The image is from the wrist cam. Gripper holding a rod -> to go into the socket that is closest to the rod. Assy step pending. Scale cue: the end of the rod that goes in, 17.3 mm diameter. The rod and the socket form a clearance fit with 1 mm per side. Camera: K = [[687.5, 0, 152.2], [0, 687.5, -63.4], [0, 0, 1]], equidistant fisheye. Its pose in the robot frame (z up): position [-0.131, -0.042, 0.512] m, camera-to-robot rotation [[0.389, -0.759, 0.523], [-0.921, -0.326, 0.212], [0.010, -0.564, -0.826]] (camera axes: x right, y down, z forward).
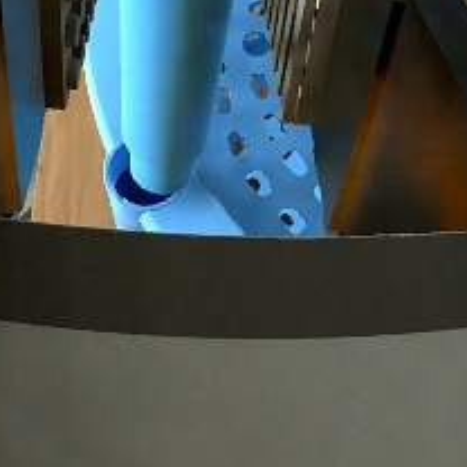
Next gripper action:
Swing the rod's upper end 13.3° toward the bottom of the picture, pivoting on its leading end. Move the rod 4.5 mm to the left. Then push it straight in.
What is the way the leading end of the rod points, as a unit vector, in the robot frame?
[-0.22, -0.07, -0.97]
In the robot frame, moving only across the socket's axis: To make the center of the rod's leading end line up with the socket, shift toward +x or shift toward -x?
-x
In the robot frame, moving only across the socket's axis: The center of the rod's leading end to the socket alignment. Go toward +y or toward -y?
+y
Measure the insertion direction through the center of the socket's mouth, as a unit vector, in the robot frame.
[0.00, 0.00, -1.00]
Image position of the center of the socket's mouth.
[145, 171]
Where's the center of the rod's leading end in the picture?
[163, 166]
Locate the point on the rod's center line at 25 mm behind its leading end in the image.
[167, 116]
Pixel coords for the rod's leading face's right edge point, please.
[195, 166]
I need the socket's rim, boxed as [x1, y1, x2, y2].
[109, 137, 181, 205]
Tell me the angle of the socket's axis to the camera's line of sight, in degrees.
14.8
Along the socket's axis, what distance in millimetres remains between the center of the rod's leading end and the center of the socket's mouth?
Unclear from nearly end-on: probably 0 to 15 mm. A side view would settle it.
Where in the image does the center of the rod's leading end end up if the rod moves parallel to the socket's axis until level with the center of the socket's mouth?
[162, 171]
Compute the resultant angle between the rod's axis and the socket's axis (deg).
13.3
